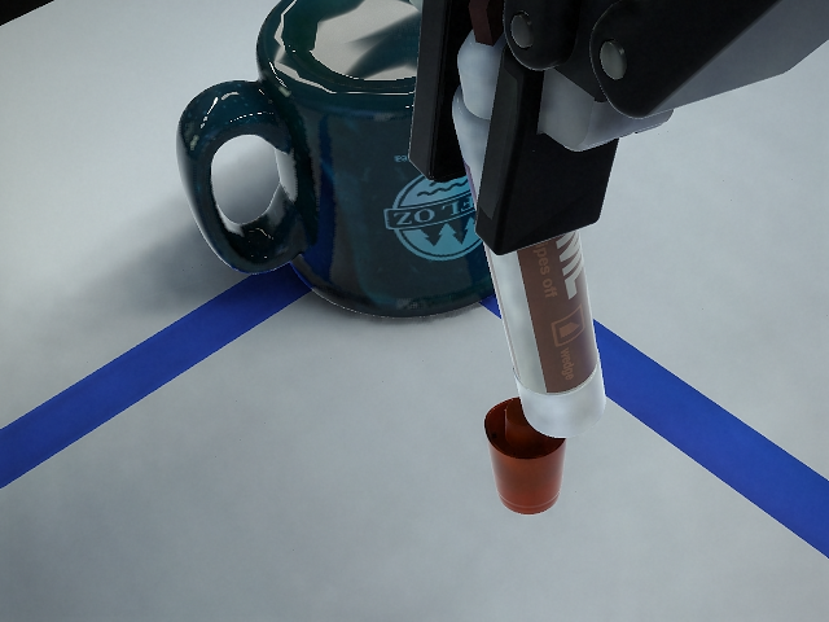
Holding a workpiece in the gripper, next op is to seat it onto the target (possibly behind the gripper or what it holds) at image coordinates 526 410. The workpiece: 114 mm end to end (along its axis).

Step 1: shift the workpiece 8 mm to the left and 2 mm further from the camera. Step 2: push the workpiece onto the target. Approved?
No. Tilt the workpiece's back end 6.2 deg to the right and 8.2 deg further from the camera, pivoting on its bottom. Then make that move, and guide it straight on.

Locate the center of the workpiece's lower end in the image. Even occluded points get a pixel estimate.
(564, 402)

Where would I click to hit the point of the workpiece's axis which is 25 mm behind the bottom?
(550, 335)

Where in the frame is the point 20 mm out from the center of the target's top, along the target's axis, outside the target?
(524, 347)

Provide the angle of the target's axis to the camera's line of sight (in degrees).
40.5

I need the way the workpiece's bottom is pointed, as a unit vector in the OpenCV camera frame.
[0.20, 0.59, 0.78]

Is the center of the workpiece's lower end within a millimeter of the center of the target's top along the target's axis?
no

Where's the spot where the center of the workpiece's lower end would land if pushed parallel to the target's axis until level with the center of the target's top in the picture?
(564, 418)

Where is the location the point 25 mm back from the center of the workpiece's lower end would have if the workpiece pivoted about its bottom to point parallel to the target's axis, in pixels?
(564, 321)
